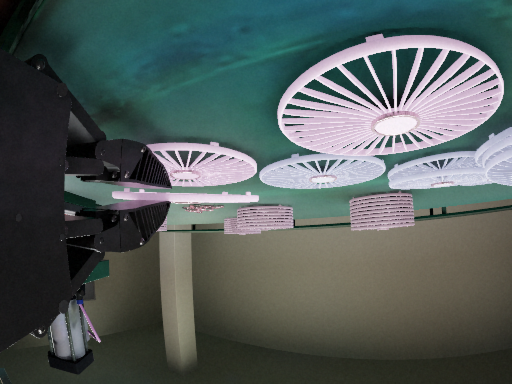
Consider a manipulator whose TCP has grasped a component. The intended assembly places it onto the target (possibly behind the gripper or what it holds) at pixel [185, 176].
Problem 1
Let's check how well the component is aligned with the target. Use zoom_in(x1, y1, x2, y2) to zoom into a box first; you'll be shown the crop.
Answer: zoom_in(70, 90, 270, 290)
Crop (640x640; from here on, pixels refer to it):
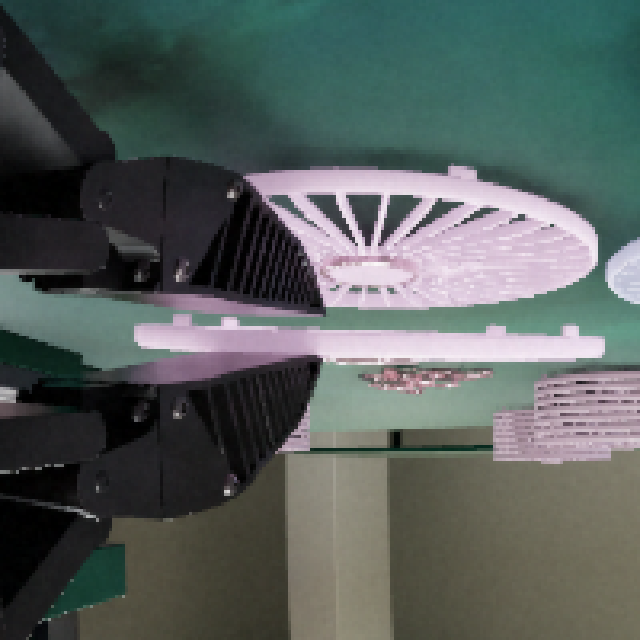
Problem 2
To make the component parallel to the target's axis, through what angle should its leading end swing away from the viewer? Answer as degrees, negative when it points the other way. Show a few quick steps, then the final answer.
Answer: If it were straight, the component would be seen about 80° from end-on
It's seen about 90° from end-on
Its tail end leans 90 - 80 = 10° away from the viewer, so its leading end points toward the viewer
Answer: 10
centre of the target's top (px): (369, 277)
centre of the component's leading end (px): (369, 321)
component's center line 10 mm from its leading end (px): (369, 354)
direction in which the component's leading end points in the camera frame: [0.03, -1.00, 0.01]
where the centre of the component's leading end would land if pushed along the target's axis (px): (371, 275)
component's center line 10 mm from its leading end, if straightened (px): (369, 354)
